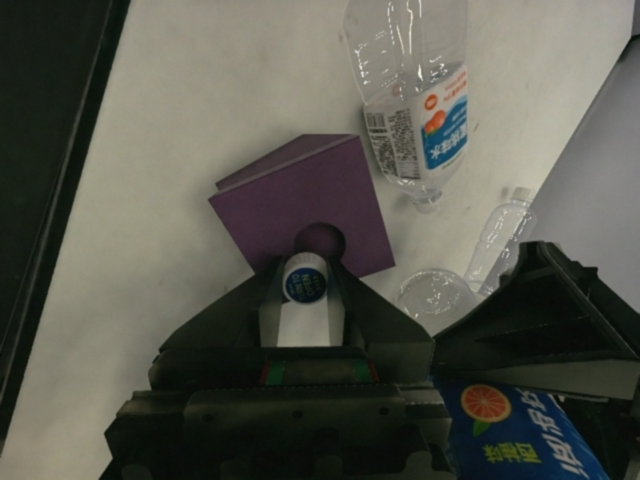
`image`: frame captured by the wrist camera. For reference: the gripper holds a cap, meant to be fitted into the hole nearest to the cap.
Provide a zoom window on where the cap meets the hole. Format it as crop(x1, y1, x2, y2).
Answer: crop(230, 190, 400, 360)
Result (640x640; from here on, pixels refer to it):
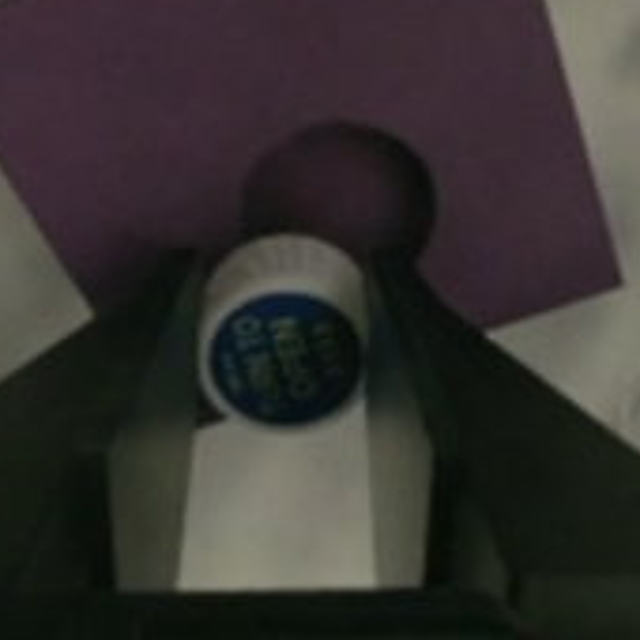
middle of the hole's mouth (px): (337, 214)
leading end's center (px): (287, 312)
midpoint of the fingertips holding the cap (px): (285, 319)
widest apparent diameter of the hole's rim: 199 px
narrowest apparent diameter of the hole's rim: 175 px
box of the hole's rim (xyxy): [238, 122, 437, 297]
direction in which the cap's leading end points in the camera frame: [-0.05, -0.35, 0.93]
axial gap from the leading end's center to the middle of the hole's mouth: 4.1 mm
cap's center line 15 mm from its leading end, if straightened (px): (286, 366)
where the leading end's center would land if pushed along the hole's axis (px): (287, 299)
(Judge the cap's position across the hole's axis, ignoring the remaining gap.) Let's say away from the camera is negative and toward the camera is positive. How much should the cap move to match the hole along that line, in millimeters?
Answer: +17.2 mm
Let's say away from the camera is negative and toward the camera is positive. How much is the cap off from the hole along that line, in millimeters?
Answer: -17.2 mm
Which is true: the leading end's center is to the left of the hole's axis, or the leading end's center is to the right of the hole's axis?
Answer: left
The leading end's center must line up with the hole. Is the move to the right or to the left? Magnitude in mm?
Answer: right, 9.4 mm
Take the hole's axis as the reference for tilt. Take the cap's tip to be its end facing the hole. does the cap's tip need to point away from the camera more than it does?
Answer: no
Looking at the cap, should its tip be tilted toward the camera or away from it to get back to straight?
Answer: toward
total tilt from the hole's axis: 6.0 degrees
